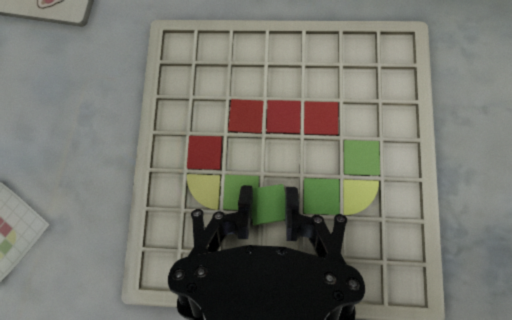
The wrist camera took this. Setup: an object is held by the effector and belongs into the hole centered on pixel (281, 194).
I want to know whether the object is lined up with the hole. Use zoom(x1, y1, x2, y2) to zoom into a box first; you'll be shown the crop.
zoom(220, 160, 320, 260)
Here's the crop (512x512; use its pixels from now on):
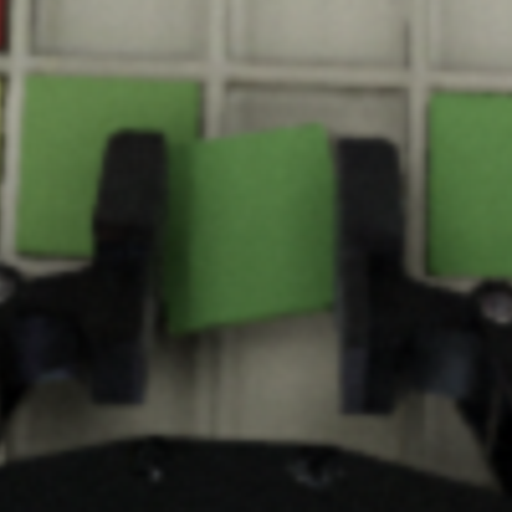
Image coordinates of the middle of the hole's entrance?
(314, 178)
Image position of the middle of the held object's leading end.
(249, 230)
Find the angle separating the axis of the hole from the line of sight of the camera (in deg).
3°
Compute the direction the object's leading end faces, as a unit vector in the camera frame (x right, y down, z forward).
[0.05, 0.44, 0.90]
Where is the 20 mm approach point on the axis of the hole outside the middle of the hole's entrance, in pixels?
(321, 176)
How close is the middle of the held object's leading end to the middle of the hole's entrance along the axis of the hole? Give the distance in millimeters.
Can't tell exactly from nearly end-on: about 2 to 23 mm. A side view would help.
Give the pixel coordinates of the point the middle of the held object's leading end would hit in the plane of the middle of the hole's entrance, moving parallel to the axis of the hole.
(249, 229)
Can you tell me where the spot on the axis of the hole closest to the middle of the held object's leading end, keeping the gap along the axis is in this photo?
(316, 177)
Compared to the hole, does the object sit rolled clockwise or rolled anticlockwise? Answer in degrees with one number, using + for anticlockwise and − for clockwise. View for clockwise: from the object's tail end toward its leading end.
+11
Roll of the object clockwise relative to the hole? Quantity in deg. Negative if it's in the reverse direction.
-11
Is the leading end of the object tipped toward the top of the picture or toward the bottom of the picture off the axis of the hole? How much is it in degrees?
Unclear from this view: probably between 8° up and 38° down. A closer look or another angle would help.
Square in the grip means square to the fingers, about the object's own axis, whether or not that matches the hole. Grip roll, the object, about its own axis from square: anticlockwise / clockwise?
anticlockwise
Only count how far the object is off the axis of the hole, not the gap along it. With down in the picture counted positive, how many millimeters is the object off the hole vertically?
7 mm
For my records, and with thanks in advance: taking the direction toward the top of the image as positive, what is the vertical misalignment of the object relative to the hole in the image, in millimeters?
-7 mm
